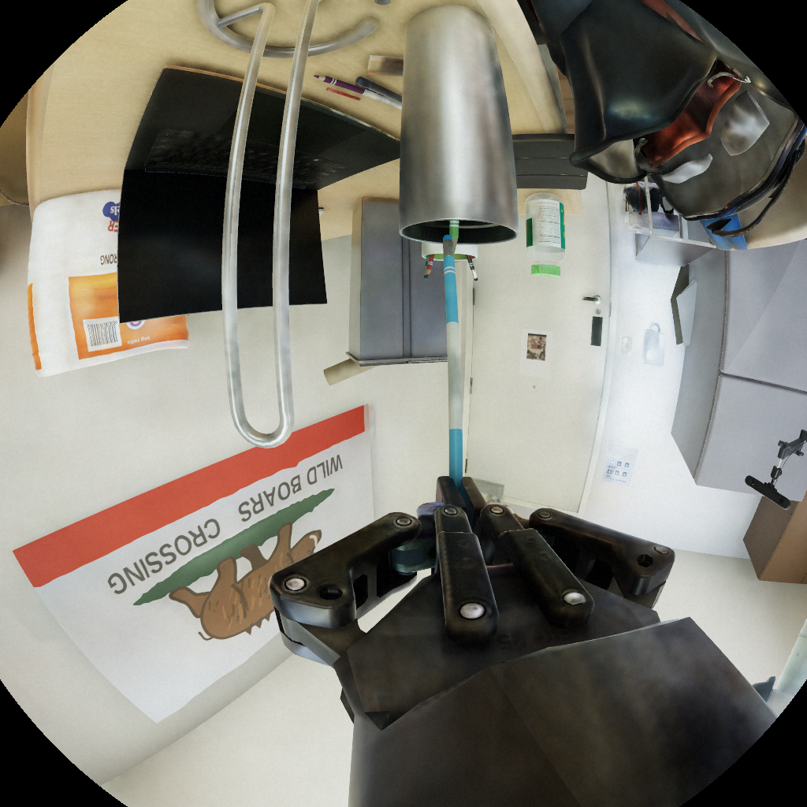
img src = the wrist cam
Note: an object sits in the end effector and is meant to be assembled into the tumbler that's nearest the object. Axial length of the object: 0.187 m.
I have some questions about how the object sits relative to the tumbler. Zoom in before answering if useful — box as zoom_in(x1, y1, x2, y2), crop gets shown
zoom_in(320, 150, 590, 420)
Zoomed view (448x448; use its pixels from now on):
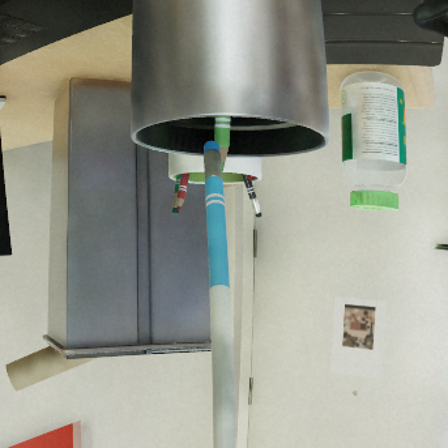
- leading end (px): (211,144)
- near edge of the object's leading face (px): (210,139)
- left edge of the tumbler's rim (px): (135,140)
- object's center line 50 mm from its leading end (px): (217,245)
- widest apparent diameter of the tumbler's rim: 190 px
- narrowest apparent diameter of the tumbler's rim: 40 px
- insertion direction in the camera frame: [0.00, -0.96, -0.28]
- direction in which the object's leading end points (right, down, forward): [0.02, -0.96, 0.27]
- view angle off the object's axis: 46°
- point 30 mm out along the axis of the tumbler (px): (230,212)
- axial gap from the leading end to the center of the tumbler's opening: 2 mm
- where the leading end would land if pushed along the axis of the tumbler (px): (211,139)
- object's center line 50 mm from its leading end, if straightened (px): (210,266)
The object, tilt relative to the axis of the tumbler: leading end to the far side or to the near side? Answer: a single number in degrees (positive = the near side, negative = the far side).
-32
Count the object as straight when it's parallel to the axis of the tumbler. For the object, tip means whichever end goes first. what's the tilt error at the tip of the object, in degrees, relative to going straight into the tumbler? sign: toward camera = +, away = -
-32°
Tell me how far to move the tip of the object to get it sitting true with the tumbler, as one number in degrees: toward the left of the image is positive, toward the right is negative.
-3°
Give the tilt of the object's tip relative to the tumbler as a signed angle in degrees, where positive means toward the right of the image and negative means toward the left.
-3°
